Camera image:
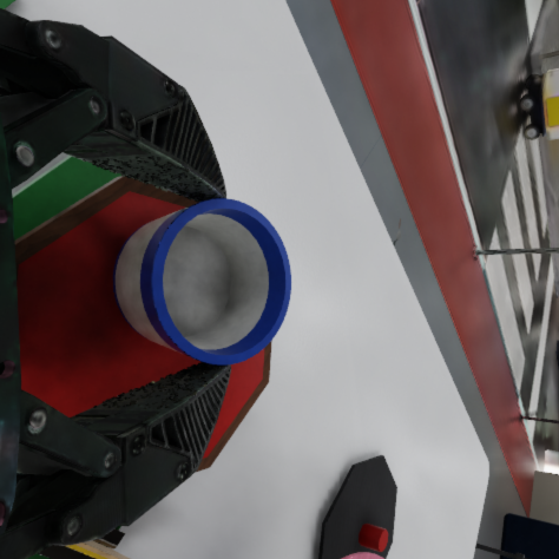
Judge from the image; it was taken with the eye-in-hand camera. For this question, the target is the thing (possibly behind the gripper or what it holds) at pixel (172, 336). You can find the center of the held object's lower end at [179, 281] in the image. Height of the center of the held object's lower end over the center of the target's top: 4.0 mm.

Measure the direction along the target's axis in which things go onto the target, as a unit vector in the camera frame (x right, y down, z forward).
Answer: [-0.87, -0.02, 0.49]
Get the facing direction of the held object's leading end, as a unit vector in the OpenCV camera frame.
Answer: [-0.83, -0.02, 0.55]
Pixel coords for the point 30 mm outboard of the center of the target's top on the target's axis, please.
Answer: [216, 341]
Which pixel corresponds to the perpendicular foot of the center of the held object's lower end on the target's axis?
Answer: [177, 337]
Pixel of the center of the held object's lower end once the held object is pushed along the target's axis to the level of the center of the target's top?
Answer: [173, 281]
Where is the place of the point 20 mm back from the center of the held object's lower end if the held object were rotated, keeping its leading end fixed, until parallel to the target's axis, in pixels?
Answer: [209, 282]
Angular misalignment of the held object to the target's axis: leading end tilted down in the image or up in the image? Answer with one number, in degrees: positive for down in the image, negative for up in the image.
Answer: 0
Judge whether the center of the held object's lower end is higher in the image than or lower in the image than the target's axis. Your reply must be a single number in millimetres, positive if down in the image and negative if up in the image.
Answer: -25.7
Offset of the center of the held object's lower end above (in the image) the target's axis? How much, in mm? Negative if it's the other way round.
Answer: 25.7
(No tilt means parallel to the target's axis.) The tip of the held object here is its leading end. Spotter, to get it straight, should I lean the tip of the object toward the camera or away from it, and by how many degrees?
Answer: Toward the camera, 4°
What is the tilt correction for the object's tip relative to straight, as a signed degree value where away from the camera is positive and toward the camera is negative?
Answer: -4°
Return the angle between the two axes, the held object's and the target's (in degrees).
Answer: 4
